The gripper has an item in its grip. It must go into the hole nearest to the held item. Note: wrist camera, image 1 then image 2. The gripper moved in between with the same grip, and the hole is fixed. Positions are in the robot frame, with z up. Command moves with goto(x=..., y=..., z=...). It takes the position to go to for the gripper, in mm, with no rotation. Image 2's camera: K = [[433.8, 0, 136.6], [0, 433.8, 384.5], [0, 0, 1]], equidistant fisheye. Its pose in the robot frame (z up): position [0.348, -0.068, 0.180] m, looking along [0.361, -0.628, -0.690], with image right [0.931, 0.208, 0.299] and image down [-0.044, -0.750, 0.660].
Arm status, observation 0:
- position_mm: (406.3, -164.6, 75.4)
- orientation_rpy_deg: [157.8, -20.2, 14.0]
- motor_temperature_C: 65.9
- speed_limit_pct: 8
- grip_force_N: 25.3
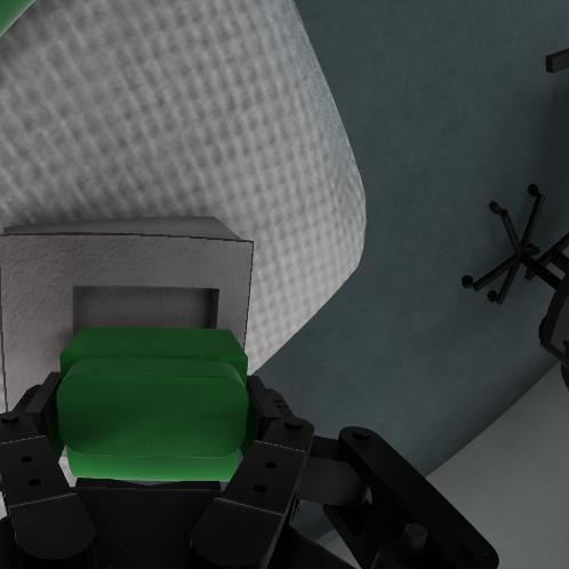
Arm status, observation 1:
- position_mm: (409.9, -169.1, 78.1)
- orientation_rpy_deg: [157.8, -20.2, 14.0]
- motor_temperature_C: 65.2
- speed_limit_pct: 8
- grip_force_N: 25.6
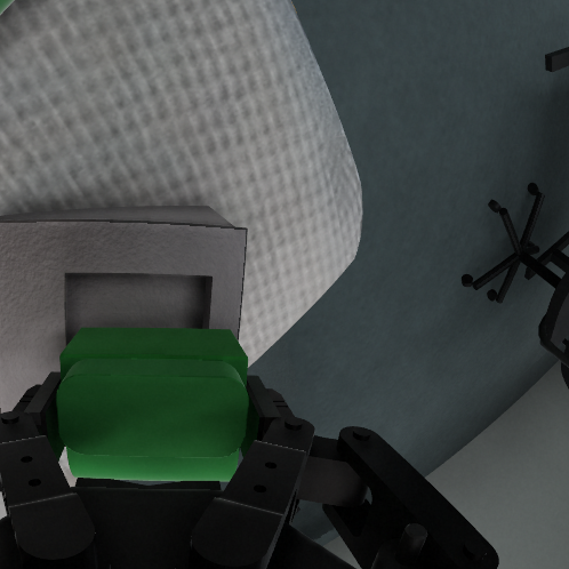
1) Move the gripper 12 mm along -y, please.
goto(x=409.9, y=-181.1, z=78.1)
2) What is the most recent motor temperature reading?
65.2 C
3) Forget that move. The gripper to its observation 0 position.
goto(x=406.3, y=-164.6, z=75.4)
